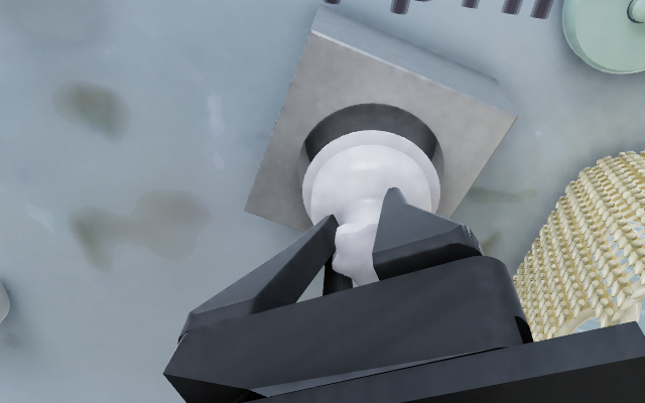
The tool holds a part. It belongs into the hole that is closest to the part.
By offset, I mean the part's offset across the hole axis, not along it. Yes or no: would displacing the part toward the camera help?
Yes

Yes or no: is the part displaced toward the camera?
No

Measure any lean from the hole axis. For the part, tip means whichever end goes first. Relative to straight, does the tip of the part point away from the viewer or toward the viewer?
away
